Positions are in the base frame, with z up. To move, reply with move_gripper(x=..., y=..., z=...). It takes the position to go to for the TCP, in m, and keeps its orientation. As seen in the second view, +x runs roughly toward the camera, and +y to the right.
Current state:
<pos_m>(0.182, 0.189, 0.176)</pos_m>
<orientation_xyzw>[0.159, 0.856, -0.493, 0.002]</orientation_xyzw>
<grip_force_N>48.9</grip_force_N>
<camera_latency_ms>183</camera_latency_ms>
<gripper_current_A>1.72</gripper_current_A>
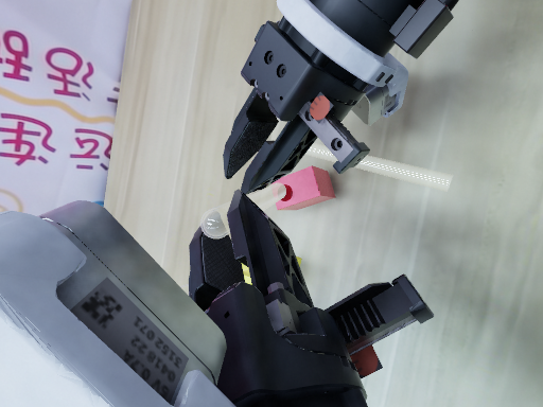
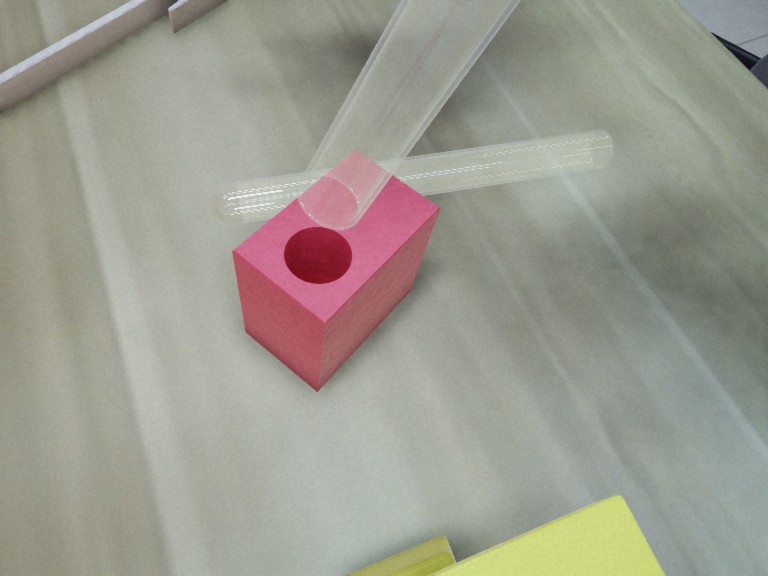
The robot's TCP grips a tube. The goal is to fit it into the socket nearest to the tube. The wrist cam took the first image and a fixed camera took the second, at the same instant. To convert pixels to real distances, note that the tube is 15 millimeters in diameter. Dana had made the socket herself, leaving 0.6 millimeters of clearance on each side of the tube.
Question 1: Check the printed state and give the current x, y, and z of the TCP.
(0.182, 0.189, 0.176)
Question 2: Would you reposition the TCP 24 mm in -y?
move_gripper(x=0.182, y=0.165, z=0.176)
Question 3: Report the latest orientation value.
[0.159, 0.856, -0.493, 0.002]
